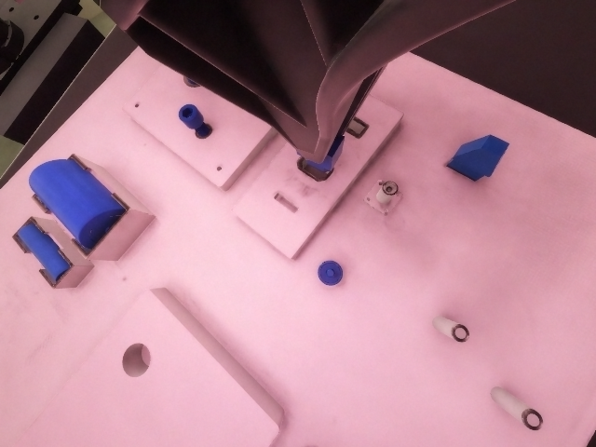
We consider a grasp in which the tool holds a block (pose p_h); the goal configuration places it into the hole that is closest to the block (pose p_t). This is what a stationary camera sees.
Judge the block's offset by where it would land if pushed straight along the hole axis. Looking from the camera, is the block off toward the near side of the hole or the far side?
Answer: Near side

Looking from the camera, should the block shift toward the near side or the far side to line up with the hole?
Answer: Far side

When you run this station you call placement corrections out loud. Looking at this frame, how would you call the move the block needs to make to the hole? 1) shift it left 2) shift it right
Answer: 1

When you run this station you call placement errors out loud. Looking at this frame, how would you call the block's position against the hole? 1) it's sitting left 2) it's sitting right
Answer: 2

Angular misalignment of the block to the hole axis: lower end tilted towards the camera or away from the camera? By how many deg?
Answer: 2 degrees away
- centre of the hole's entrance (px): [314, 167]
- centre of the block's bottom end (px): [319, 162]
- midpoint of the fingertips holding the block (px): [323, 148]
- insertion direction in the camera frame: [0.12, 0.21, 0.97]
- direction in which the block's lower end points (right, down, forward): [0.10, 0.17, 0.98]
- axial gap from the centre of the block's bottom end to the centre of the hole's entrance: 8.5 mm
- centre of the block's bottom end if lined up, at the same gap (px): [313, 160]
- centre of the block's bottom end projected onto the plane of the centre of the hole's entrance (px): [319, 168]
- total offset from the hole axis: 3.3 mm
